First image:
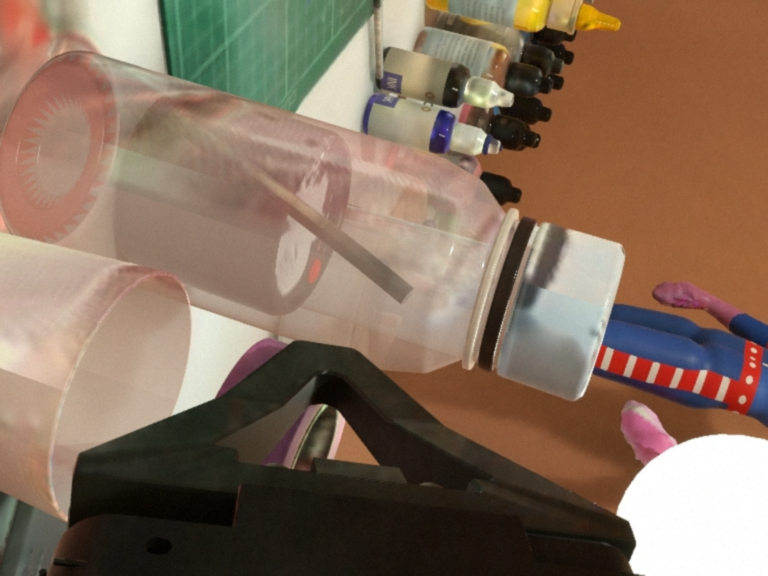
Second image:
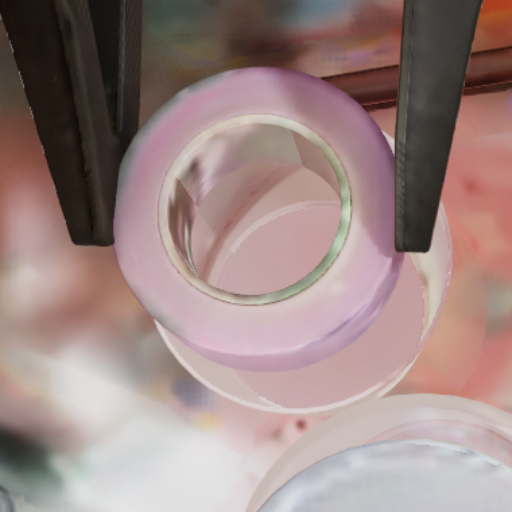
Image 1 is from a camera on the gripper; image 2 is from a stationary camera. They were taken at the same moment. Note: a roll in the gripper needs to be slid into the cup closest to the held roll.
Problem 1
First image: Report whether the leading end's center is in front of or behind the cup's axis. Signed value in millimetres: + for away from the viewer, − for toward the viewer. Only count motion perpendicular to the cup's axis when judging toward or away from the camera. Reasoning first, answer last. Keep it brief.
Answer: The first image: leading end at (235, 434), cup at (128, 397)
The second image: leading end at (269, 238), cup at (294, 258)
Let g be the gap along the axis, d the offset away from the first image's camera, and s the offset downward in the first image
s ≈ 0.1 mm
In the first image it looks 22.9 mm out along the axis: 0.92 g + 0.4 d = 22.9
In the second image it looks -2.2 mm across the axis (right is positive): -0.91 d - 0.42 s = -2.2
Solving: g = 23.9 mm, d = 2.4 mm
So: 2.4
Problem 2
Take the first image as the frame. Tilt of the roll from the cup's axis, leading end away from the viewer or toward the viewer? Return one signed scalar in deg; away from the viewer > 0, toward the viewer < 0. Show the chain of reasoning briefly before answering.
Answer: If it were straight, the roll would be seen about 73° from end-on
It's seen about 72° from end-on
Its back end leans 73 - 72 = 1° toward the viewer, so its leading end points away from the viewer
So: 1
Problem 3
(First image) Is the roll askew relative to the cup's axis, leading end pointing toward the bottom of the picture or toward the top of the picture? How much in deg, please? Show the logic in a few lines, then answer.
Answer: Leading end at (235, 434)
10 mm back along its center line: (279, 451)
If it were straight, that would be at (280, 450)
The difference has a component of 1.6 px toward the bottom of the picture
At about 4.98 px/mm, that's 1.6 / 4.98 = 0.3 mm
Its back end leans asin(0.3 / 10) = 2° that way, so its leading end points toward the top of the picture
So: up, 2°
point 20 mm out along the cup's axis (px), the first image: (215, 427)
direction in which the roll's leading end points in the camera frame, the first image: [-0.93, -0.31, 0.21]
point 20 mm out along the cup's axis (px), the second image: (282, 233)
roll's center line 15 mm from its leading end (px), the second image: (255, 212)
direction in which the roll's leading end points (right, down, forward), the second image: [0.15, 0.12, 0.98]
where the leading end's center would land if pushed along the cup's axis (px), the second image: (286, 268)
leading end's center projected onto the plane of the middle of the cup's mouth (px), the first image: (132, 399)
